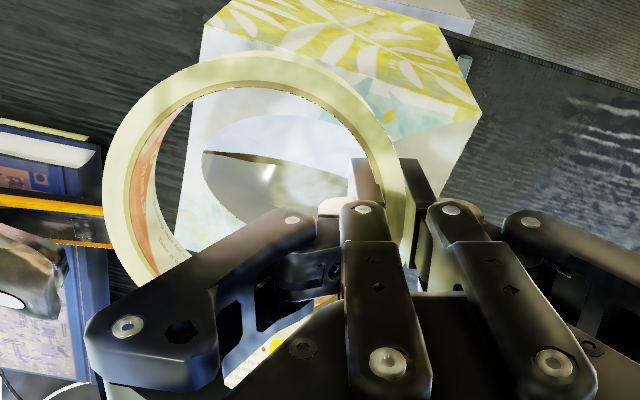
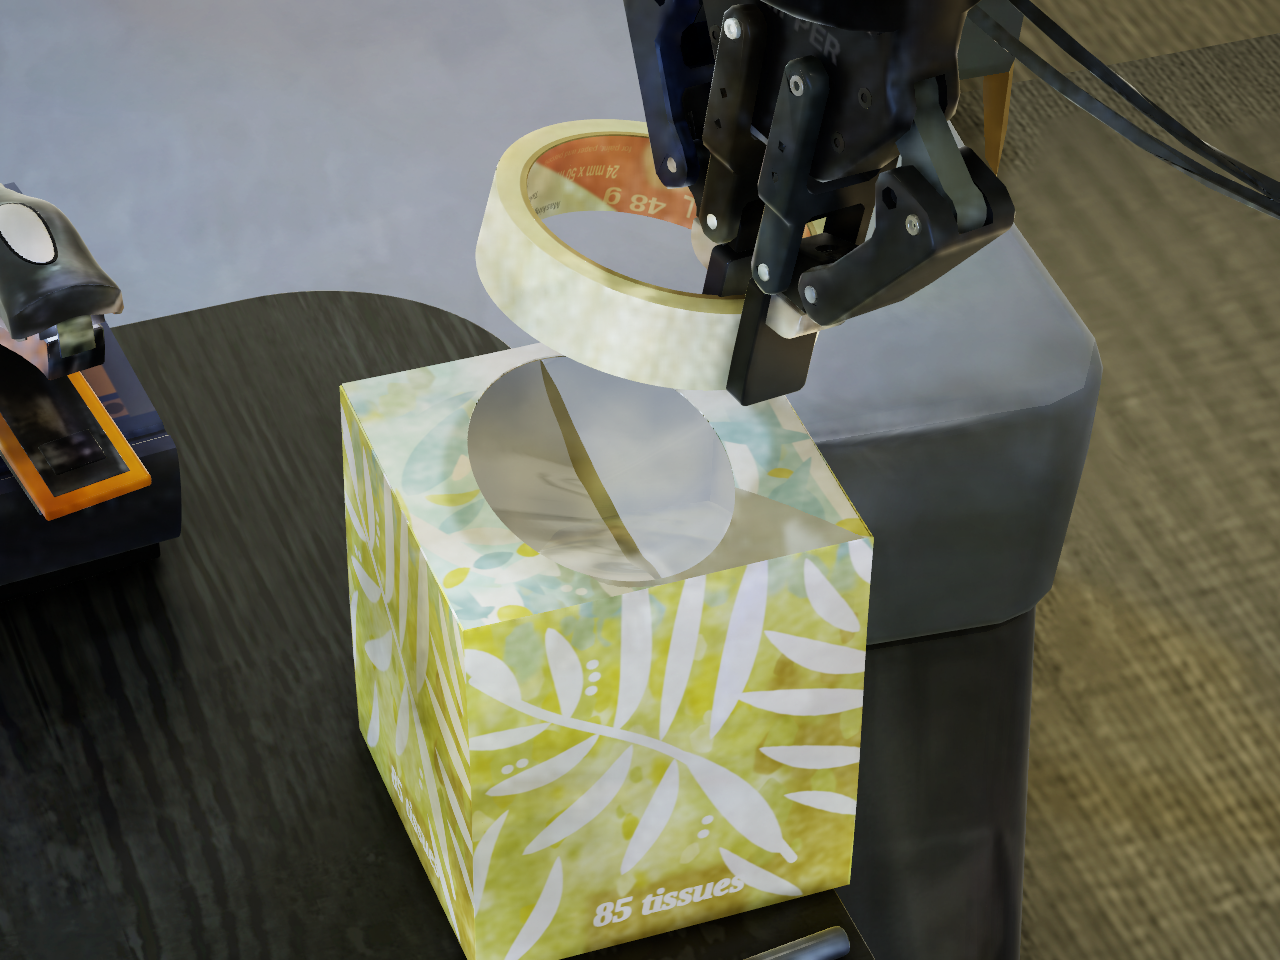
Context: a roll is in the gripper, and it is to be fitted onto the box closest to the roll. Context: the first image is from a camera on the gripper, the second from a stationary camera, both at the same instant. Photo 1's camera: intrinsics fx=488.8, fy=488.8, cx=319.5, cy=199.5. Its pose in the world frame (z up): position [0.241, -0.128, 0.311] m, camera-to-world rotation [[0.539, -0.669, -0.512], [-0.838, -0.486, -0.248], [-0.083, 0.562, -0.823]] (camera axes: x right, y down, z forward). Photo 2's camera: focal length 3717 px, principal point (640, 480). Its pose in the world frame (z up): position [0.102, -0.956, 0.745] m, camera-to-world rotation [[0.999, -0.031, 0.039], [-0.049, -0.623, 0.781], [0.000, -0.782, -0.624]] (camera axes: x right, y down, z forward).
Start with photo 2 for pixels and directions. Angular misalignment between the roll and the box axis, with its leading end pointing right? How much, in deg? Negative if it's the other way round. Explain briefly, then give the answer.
Leading end at (647, 290)
20 mm back along its center line: (665, 227)
If it were straight, that would be at (647, 228)
The difference has a component of 18.5 px right
At about 3.8 px/mm, that's 18.5 / 3.8 = 4.9 mm
Its rear end leans asin(4.9 / 20) = 14° that way, so its leading end points left
So: -14
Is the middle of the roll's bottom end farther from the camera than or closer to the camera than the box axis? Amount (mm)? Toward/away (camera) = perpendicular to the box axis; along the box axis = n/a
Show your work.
Photo 2: leading end at (647, 290), box at (600, 457)
Photo 1: leading end at (262, 187), box at (308, 187)
Let g be the gap along the axis, d the offset away from photo 2's camera, and s the offset to the right in photo 2
s ≈ 12.7 mm
In photo 2 it looks 44.4 mm out along the axis: 0.79 g + 0.62 d - 0.01 s = 44.4
In photo 1 it looks -15.8 mm across the axis (right is positive): -0.9 d + 0.43 s = -15.8
Solving: g = 37.8 mm, d = 23.6 mm
So: Farther, 23.6 mm
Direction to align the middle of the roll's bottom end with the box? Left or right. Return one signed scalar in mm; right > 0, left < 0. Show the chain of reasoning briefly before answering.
Leading end at (647, 290), box at (600, 457)
Gap along the axis ≈ 38.0 mm
Pushed straight on, it lands at (647, 403)
Its miss has a component of 47.1 px right
Scale that way ≈ 3.7 px/mm
Offset = 47.1 / 3.7 = 12.7 mm
So: -12.7
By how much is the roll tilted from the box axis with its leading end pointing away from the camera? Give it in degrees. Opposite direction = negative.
-4
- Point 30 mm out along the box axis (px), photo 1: (300, 229)
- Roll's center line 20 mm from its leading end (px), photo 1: (256, 208)
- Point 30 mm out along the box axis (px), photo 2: (599, 367)
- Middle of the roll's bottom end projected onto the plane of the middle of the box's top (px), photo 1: (279, 138)
